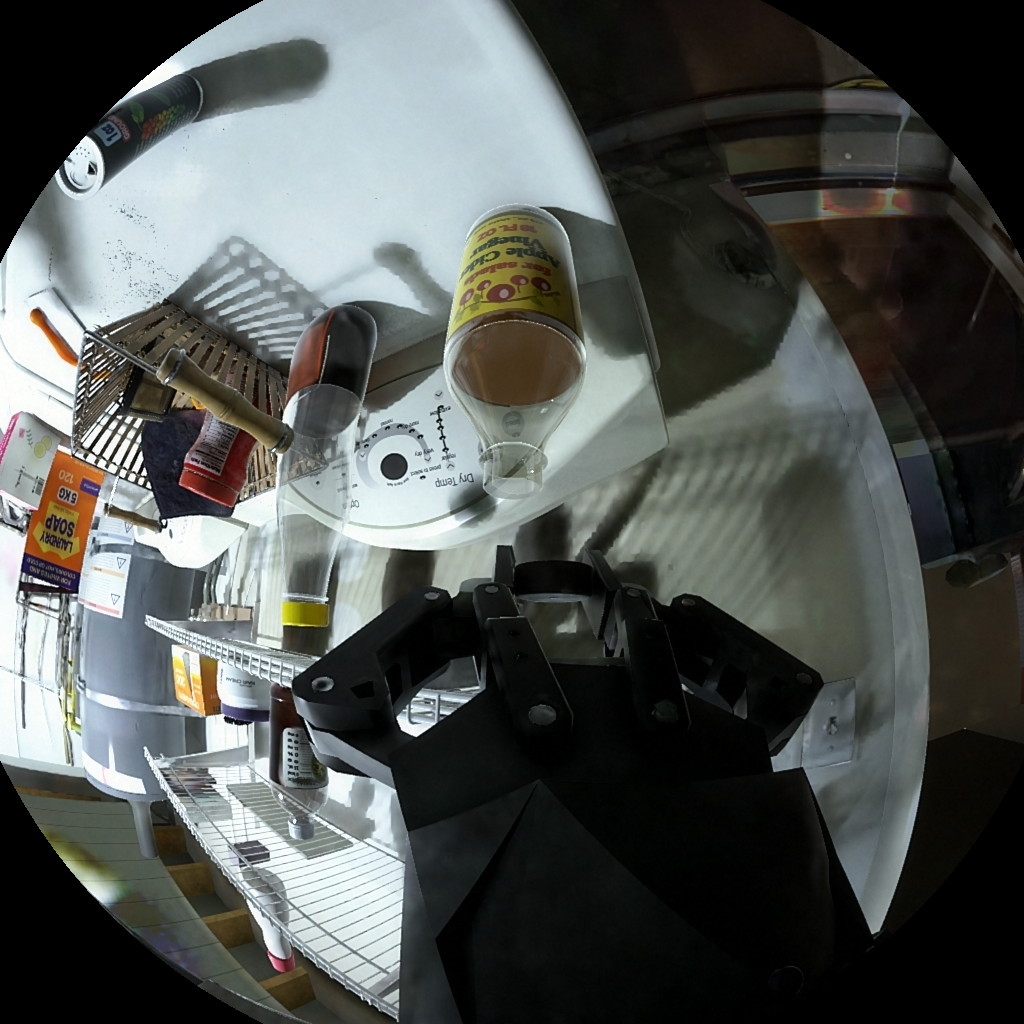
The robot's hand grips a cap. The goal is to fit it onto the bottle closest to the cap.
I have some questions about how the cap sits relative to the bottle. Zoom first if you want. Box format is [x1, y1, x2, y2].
[440, 400, 690, 650]
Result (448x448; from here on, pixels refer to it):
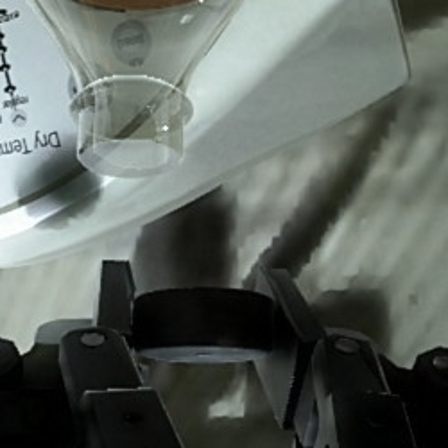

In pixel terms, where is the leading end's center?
(203, 301)

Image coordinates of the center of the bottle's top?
(130, 160)

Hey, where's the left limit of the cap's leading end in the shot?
(133, 300)

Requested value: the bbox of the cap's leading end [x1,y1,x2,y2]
[133, 286, 273, 314]

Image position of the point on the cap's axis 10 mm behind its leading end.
(202, 347)

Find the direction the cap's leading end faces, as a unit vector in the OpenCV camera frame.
[0.04, -0.94, 0.34]

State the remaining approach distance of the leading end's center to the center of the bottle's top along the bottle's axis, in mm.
32.7 mm

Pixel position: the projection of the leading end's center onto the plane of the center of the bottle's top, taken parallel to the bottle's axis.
(201, 161)
